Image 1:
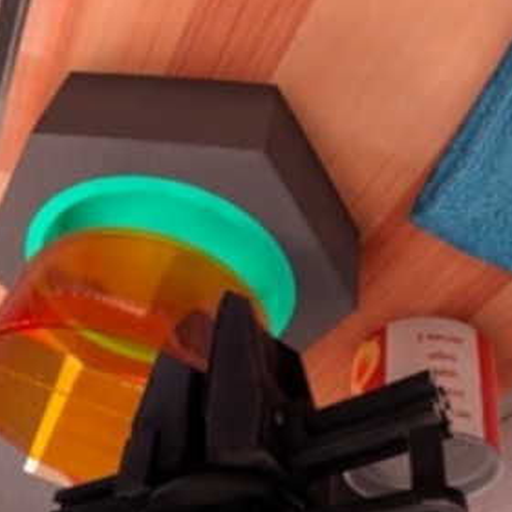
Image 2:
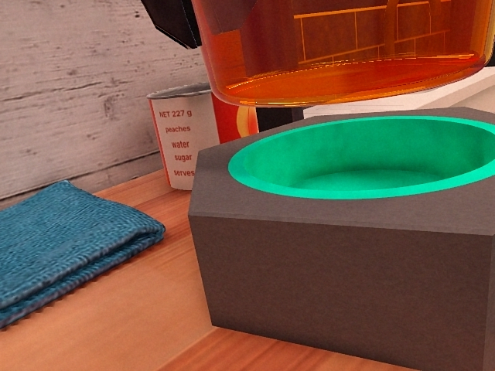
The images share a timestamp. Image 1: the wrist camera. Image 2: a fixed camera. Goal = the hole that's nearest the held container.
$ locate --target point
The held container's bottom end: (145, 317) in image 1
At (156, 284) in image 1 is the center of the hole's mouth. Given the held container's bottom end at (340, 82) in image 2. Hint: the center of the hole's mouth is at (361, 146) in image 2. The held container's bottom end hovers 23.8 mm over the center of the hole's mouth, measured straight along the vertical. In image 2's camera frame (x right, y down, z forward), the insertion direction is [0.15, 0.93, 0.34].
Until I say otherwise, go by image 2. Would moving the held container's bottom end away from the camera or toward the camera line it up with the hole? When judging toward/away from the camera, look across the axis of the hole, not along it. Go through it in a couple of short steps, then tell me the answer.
Image 2: leading end at (340, 82), hole at (361, 146)
Image 1: leading end at (145, 317), hole at (156, 284)
Let g be the gap along the axis, d the offset away from image 2's camera, and s the offset to the right in image 2
s ≈ -5.4 mm
In image 2 it looks 19.9 mm out along the axis: 0.96 g + 0.27 d + 0.01 s = 19.9
In image 1 it looks -0.2 mm across the axis (right is positive): 0.46 d - 0.89 s = -0.2
Solving: g = 23.8 mm, d = -10.9 mm
=> away
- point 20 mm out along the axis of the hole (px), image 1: (141, 330)
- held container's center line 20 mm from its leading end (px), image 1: (127, 369)
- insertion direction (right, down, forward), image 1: [0.20, -0.72, 0.67]
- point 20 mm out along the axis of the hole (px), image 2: (358, 88)
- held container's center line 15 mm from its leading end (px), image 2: (337, 31)
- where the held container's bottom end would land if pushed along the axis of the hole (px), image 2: (345, 156)
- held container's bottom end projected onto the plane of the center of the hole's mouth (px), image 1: (162, 261)

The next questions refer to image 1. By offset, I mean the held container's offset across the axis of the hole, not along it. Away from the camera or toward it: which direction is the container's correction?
Away from the camera.

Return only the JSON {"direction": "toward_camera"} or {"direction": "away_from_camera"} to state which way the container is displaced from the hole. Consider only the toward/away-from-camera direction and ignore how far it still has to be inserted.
{"direction": "toward_camera"}
